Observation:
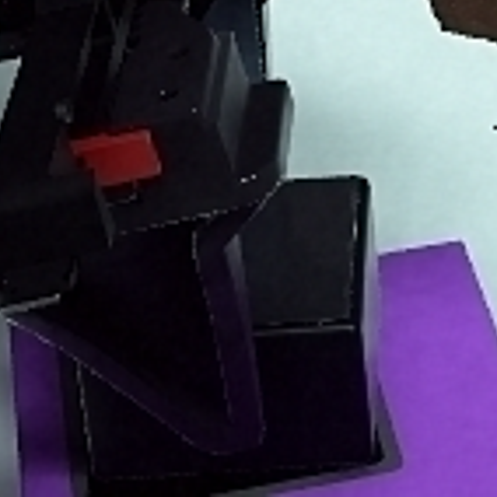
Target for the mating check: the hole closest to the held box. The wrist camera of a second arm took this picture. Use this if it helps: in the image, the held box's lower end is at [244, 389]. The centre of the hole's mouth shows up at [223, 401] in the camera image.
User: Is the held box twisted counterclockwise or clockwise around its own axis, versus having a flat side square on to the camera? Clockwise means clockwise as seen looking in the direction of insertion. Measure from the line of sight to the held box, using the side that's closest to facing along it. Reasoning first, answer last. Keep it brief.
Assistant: Across its lower end, its midline runs from [111, 397] to [377, 380]
Square to the camera, that would run from [109, 411] to [376, 367]
So it's rolled about 9° clockwise
So: Clockwise

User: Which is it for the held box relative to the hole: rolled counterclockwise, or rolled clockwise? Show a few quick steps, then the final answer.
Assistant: Across its lower end, its midline runs from [111, 397] to [377, 380]
Matched to the hole, that would run from [110, 416] to [375, 362]
So it's rolled about 12° clockwise
So: Clockwise

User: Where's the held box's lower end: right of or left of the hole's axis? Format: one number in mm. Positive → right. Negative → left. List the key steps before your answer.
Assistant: Lower end at [244, 389], hole at [223, 401]
Gap along the axis ≈ 2.3 mm
Pushed straight in, it lands at [245, 399]
Its miss has a component of 22.2 px right
Scale that way ≈ 5.41 px/mm
Offset = 22.2 / 5.41 = 4.1 mm
So: 4.1

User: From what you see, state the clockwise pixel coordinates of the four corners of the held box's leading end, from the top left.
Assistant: [127, 318], [381, 301], [373, 467], [92, 485]

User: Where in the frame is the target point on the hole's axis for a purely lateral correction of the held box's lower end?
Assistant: [222, 391]
